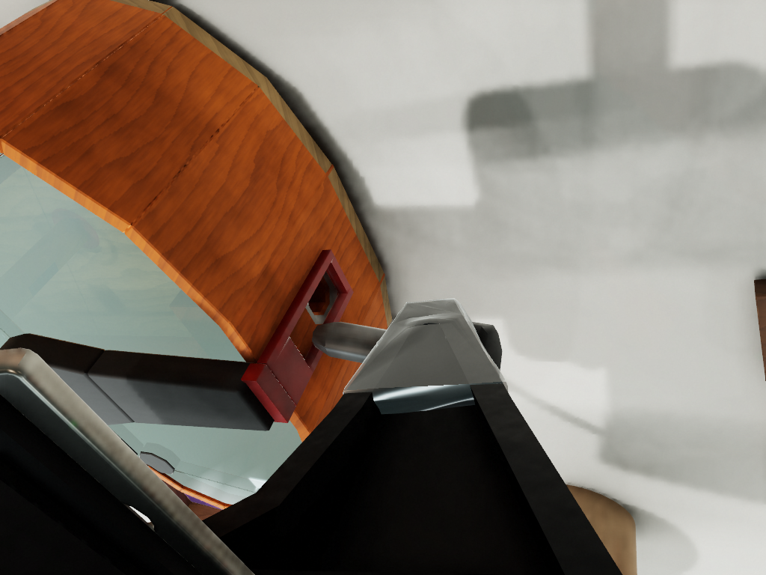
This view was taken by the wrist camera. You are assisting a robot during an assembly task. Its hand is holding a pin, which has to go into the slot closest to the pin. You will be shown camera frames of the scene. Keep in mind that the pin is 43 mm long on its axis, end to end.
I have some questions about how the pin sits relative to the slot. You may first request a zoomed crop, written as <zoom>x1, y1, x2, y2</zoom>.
<zoom>170, 180, 450, 460</zoom>
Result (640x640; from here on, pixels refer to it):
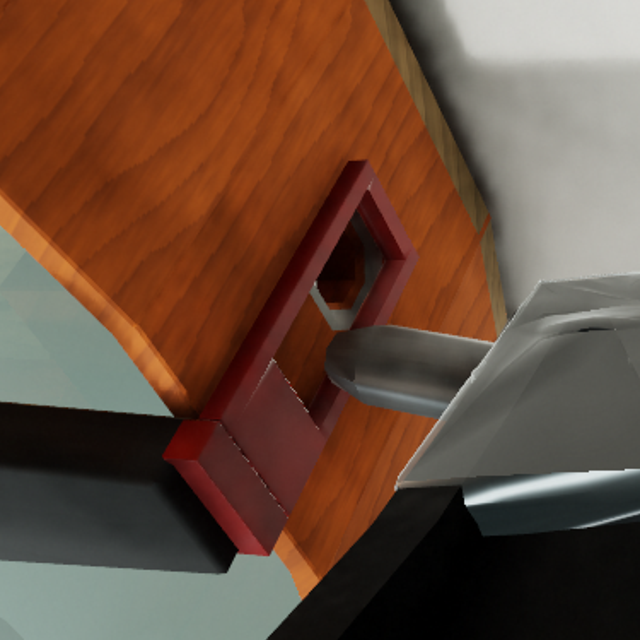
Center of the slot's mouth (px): (343, 306)
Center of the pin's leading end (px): (337, 356)
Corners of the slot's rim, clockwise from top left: (366, 197), (401, 261), (319, 422), (277, 359)
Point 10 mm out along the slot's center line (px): (420, 305)
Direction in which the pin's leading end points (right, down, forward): [-0.87, -0.12, 0.48]
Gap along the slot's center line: 4.8 mm
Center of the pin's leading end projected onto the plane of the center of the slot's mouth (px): (300, 356)
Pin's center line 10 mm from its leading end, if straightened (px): (420, 356)

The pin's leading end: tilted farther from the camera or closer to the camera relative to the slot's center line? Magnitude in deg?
0°

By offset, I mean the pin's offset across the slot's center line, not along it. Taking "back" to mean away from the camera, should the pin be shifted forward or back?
back

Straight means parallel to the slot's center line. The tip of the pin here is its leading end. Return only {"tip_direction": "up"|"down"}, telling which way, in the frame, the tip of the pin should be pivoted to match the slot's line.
{"tip_direction": "down"}
